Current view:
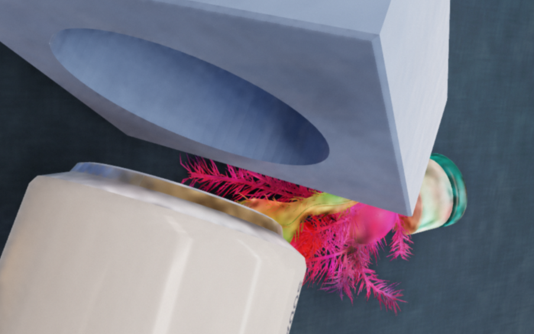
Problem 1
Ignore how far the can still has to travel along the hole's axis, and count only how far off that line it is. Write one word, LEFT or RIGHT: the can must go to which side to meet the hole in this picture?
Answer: LEFT
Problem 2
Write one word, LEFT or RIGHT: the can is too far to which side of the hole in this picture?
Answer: RIGHT
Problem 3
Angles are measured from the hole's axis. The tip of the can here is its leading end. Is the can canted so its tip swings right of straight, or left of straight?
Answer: Left
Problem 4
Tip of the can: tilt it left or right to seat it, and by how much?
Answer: Right by 4°
